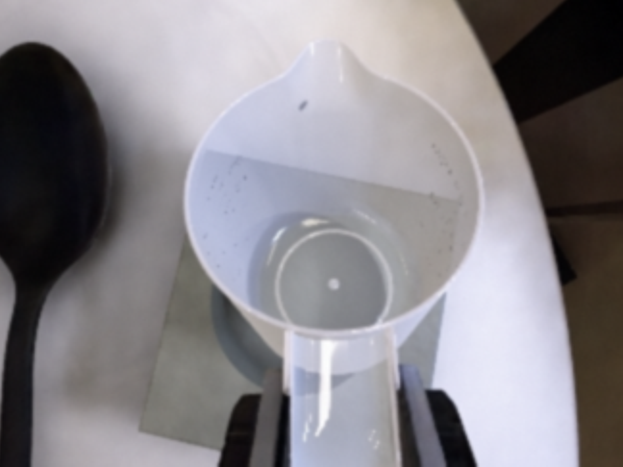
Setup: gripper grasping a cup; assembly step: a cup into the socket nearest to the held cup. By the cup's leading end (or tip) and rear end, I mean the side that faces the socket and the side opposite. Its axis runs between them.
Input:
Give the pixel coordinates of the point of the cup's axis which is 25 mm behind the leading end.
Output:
(333, 261)

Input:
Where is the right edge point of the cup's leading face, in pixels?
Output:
(412, 285)

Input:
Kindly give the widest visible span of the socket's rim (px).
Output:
184

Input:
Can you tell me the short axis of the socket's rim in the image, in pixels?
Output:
174

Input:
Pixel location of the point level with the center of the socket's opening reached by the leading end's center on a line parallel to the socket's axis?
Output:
(334, 279)

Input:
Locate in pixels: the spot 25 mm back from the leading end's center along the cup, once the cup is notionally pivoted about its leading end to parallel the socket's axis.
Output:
(333, 294)

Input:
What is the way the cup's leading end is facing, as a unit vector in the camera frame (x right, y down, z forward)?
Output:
[0.02, 0.61, 0.79]

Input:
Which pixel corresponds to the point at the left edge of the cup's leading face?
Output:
(256, 284)

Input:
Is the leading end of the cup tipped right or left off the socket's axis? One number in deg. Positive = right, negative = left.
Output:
0

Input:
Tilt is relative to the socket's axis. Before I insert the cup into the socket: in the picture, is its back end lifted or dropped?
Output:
Lifted

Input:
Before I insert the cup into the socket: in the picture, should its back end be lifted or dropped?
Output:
Dropped

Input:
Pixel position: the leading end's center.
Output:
(333, 284)

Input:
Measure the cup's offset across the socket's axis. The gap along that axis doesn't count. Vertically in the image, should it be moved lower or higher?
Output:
Lower

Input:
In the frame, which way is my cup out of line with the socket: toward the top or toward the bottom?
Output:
top

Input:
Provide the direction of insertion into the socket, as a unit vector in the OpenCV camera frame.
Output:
[0.03, 0.19, 0.98]

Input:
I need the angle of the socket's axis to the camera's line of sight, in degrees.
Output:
10

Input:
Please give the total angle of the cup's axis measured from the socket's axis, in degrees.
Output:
26
